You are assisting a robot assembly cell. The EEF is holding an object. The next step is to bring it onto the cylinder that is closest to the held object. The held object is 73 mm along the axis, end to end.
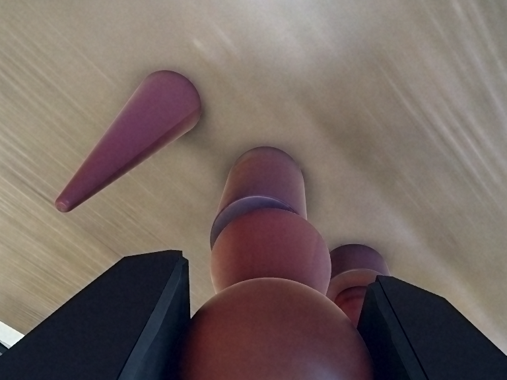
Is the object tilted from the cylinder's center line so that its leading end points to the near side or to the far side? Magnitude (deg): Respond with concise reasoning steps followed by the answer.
If it were straight, the object would be seen about 43° from end-on
It's seen about 18° from end-on
Its tail end leans 43 - 18 = 25° to the near side, so its leading end points to the far side
Answer: far side, 25°

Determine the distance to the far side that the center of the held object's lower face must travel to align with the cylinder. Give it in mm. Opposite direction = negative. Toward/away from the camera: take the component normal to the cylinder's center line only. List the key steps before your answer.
Leading end at (269, 267), cylinder at (258, 247)
Gap along the axis ≈ 9.7 mm
Pushed straight on, it lands at (271, 247)
Its miss has a component of 0.9 px to the near side
Scale that way ≈ 2.23 px/mm
Offset = 0.9 / 2.23 = 0.4 mm
Answer: 0.4

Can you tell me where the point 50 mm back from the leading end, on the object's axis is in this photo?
(265, 359)

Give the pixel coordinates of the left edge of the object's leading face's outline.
(210, 261)

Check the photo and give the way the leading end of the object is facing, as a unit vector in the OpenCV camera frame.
[0.07, -0.09, 0.99]

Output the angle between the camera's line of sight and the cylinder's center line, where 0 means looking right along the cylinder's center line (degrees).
40°
